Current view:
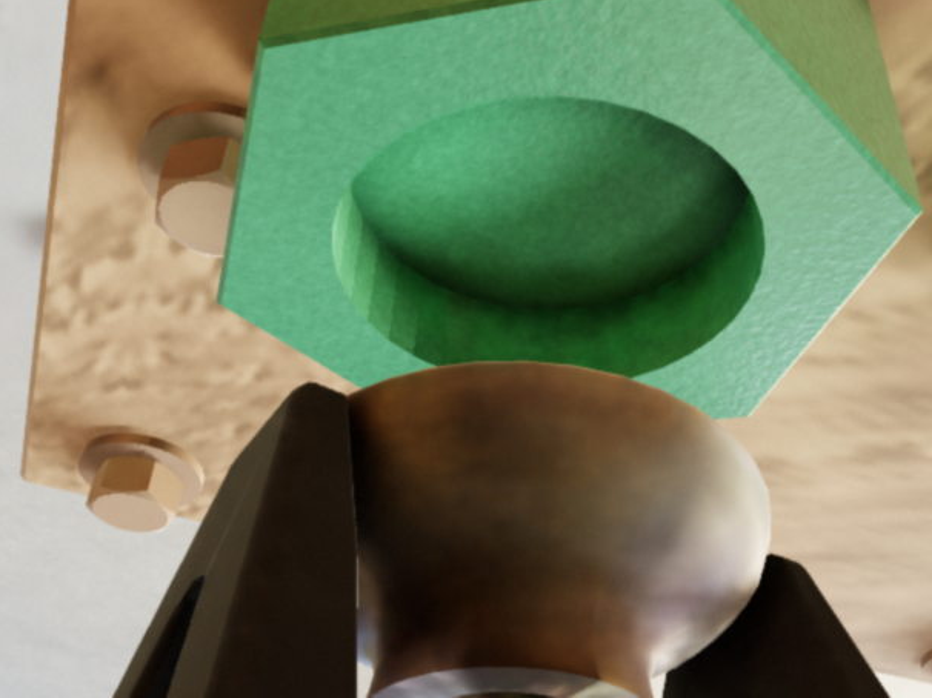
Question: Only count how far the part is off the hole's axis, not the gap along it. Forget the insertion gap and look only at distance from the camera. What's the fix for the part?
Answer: Move it away from the camera.
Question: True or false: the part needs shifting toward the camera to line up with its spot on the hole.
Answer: False
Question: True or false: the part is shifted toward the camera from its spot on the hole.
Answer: True
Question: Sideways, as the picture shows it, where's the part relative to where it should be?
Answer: Too far left
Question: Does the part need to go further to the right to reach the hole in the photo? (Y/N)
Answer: Y
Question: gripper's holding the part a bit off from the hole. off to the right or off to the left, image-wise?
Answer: to the left
